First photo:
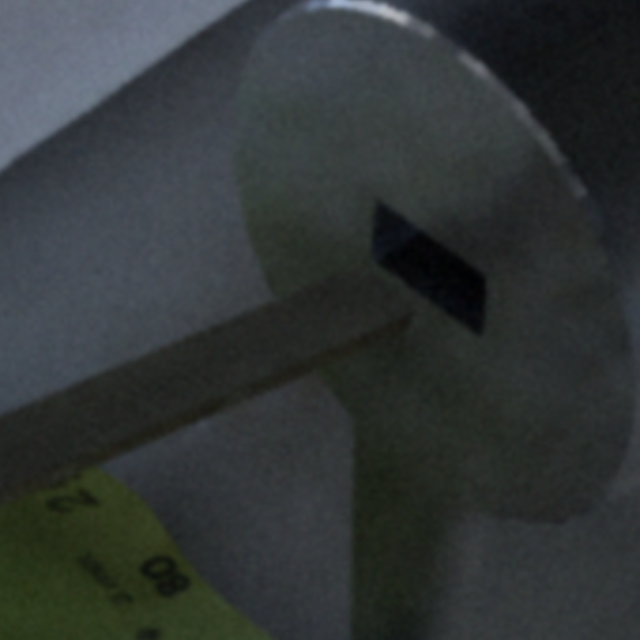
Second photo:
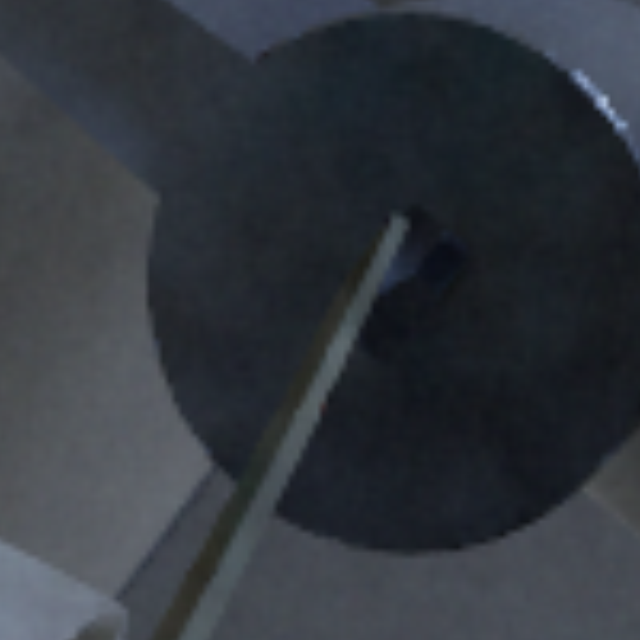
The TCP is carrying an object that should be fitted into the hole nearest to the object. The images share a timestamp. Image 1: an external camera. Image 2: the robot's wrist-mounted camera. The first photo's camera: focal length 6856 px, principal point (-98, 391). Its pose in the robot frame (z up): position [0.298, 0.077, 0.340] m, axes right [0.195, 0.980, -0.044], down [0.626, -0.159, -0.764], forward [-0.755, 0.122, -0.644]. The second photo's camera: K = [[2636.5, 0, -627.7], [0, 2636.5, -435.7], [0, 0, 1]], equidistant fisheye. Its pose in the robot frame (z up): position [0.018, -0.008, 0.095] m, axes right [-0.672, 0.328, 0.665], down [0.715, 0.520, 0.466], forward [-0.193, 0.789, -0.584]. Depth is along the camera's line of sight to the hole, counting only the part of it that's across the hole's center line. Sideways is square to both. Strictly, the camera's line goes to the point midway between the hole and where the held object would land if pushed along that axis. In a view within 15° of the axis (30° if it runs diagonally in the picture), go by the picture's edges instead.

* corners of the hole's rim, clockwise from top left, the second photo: (413, 202), (473, 249), (385, 368), (326, 321)
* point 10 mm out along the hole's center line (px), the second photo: (355, 310)
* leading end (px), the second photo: (379, 246)
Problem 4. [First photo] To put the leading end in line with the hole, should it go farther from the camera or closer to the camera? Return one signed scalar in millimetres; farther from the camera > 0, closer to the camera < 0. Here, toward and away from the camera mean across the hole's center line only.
-3
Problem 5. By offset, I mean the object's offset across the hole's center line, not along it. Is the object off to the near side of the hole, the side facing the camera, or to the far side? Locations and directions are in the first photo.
far
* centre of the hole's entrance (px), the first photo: (428, 267)
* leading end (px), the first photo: (389, 294)
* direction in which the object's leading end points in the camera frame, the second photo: [0.48, -0.03, 0.87]
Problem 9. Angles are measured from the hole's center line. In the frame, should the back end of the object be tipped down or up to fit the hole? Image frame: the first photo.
down
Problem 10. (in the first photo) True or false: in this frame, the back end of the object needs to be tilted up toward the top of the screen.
False
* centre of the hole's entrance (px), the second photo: (399, 286)
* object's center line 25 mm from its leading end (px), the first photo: (108, 414)
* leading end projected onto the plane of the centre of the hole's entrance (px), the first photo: (407, 283)
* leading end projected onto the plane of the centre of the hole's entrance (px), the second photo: (386, 242)
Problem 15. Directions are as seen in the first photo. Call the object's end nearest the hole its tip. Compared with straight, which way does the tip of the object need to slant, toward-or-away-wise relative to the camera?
Toward the camera
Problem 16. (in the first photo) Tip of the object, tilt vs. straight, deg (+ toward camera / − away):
-10°
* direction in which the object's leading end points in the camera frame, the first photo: [0.72, -0.30, 0.62]
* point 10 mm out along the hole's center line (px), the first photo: (312, 338)
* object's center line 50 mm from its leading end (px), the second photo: (237, 529)
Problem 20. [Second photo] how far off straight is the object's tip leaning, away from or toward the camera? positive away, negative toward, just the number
+4°
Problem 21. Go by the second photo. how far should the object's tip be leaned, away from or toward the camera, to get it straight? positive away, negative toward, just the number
-4°
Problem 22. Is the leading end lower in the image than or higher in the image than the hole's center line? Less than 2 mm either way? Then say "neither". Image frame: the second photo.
higher
